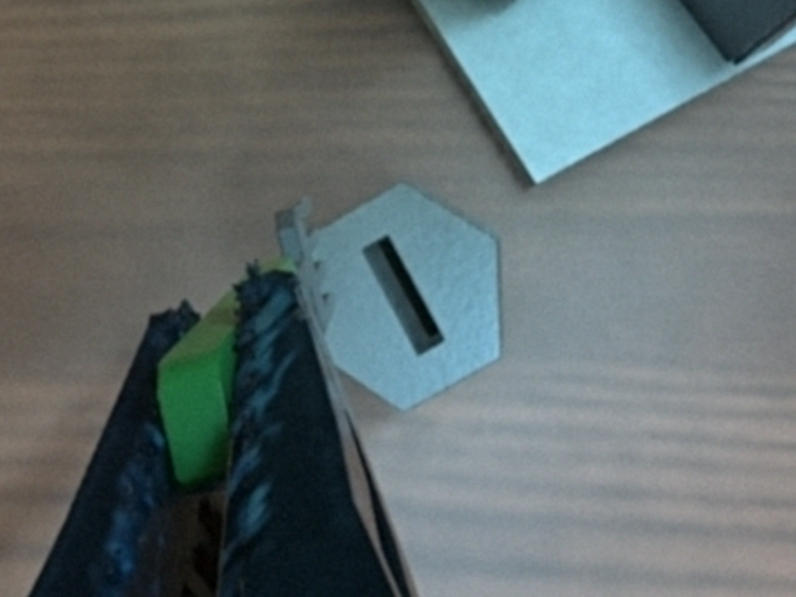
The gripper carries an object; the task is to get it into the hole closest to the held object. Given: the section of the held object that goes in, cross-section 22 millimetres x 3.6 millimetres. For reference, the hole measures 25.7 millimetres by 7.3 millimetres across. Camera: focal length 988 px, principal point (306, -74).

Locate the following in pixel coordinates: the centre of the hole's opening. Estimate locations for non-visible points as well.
(402, 294)
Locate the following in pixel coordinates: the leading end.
(315, 249)
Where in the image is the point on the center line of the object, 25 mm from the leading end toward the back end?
(302, 269)
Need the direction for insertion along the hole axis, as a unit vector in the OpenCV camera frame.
[0.21, 0.25, 0.95]
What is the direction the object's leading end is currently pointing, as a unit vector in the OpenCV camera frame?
[0.10, 0.18, 0.98]
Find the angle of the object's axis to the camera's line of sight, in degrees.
9
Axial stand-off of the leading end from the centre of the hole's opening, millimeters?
Can't tell exactly from nearly end-on: roughly 13 to 38 mm. A look from the side would help.
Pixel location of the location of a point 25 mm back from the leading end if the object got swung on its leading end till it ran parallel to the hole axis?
(287, 258)
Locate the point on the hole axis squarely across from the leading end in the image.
(386, 309)
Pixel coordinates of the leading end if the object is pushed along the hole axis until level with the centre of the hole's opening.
(339, 241)
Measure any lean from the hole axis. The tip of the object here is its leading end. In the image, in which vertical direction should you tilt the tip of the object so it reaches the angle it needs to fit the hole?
Down
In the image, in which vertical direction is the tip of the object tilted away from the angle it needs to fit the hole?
Up
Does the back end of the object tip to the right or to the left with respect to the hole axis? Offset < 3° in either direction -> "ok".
right
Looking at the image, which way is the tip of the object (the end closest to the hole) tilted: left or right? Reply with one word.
left
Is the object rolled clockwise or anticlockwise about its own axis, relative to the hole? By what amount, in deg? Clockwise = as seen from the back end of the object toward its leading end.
15° clockwise
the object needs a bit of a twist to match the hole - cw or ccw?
ccw
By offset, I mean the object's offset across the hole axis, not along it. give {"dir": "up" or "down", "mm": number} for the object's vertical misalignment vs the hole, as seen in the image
{"dir": "up", "mm": 11.1}
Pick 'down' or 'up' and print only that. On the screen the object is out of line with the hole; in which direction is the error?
up
